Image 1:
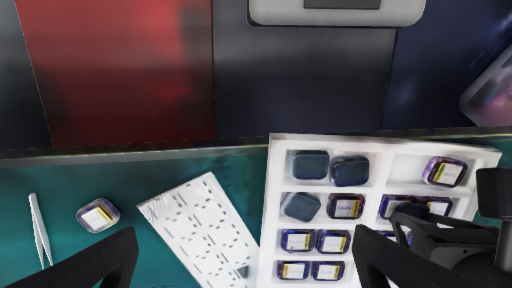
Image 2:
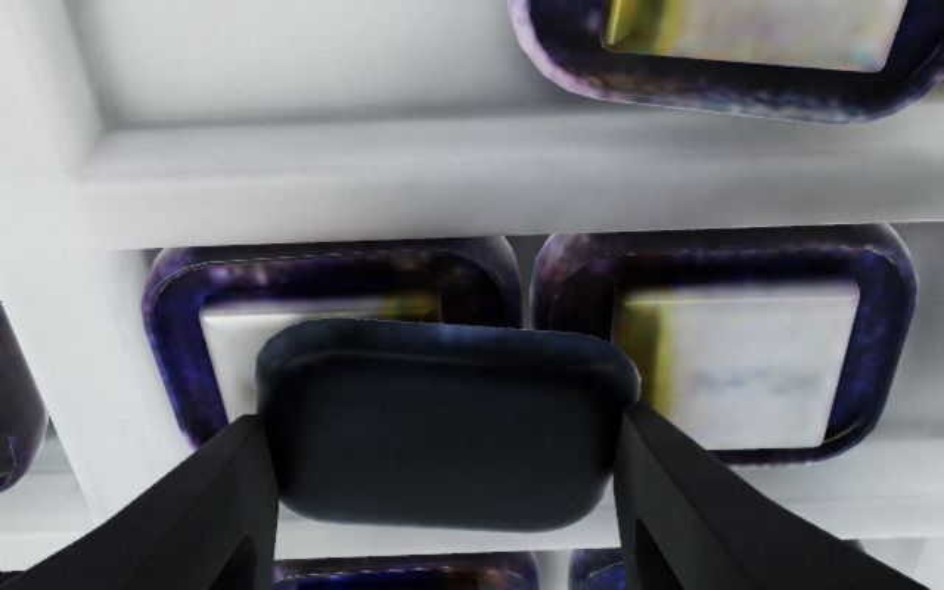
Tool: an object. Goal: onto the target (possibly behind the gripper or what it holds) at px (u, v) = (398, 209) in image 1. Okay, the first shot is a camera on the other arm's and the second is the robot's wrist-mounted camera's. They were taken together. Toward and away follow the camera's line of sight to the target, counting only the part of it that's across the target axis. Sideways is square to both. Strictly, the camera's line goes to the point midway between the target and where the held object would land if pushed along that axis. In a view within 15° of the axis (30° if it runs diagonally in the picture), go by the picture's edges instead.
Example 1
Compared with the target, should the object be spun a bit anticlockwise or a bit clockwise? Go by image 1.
anticlockwise
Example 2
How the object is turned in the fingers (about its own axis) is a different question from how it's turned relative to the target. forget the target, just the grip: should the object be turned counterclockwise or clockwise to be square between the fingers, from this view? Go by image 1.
counterclockwise
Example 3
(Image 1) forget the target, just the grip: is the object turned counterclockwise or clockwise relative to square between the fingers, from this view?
clockwise
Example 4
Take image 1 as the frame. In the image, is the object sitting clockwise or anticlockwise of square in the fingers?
clockwise
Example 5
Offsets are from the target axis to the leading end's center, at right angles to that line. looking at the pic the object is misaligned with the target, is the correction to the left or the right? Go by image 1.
to the left
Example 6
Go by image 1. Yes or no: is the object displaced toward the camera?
No
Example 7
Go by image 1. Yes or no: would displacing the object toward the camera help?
Yes
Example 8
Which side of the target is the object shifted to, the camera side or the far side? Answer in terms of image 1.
The far side, 13.0 mm.
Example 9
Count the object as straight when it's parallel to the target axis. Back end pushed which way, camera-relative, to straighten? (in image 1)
Toward the camera.
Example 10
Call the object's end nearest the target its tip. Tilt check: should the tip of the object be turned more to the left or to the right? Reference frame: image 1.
left
